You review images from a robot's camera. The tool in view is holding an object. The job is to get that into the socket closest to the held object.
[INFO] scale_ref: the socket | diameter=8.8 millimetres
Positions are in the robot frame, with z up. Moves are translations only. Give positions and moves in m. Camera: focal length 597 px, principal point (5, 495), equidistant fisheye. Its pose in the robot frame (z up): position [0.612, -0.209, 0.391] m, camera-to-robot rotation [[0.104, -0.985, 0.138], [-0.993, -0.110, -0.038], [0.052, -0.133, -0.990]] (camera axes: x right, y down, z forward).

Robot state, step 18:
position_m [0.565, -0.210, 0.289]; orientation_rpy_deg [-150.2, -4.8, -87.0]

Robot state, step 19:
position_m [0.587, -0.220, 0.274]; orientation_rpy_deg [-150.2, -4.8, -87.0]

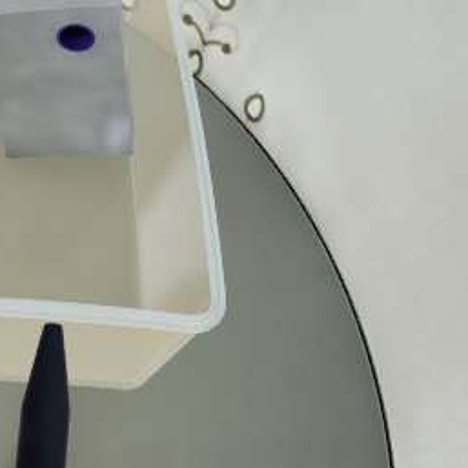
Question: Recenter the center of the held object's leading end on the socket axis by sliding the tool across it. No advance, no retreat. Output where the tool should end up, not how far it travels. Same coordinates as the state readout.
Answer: [0.587, -0.220, 0.278]

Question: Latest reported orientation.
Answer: [-150.2, -4.8, -87.0]

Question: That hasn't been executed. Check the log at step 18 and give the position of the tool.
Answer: [0.565, -0.210, 0.289]

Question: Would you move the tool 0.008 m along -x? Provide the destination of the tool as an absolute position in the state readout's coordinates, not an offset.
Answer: [0.579, -0.220, 0.274]
